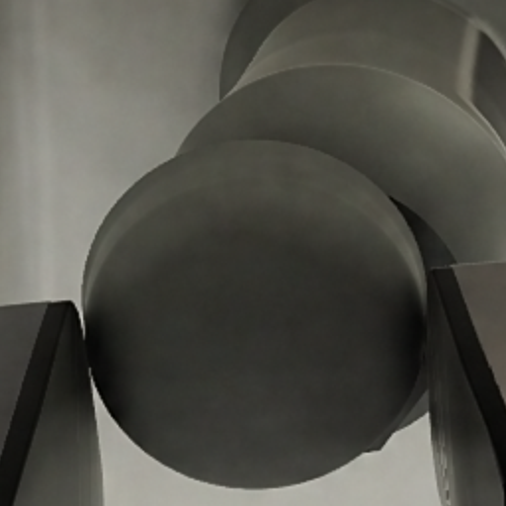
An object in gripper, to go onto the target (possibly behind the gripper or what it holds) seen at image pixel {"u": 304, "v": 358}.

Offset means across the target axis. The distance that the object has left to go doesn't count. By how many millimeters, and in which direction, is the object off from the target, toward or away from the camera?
7.2 mm toward the camera

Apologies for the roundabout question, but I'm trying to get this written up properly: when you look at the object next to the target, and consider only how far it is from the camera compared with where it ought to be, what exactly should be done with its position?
Move it farther from the camera

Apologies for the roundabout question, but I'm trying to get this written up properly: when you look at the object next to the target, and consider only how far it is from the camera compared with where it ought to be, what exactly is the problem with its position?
It's too close to the camera

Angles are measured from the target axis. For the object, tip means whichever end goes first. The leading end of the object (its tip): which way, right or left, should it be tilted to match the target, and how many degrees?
Right, 10°

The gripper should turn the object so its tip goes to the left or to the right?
So the tip goes to the right.

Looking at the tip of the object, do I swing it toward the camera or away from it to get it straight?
Toward

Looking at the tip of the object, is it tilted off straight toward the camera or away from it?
Away

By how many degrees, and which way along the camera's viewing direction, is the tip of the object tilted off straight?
7° away from the camera

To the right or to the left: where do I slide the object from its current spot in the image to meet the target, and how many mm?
To the right, 5.8 mm

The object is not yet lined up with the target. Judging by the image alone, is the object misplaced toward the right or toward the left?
Toward the left
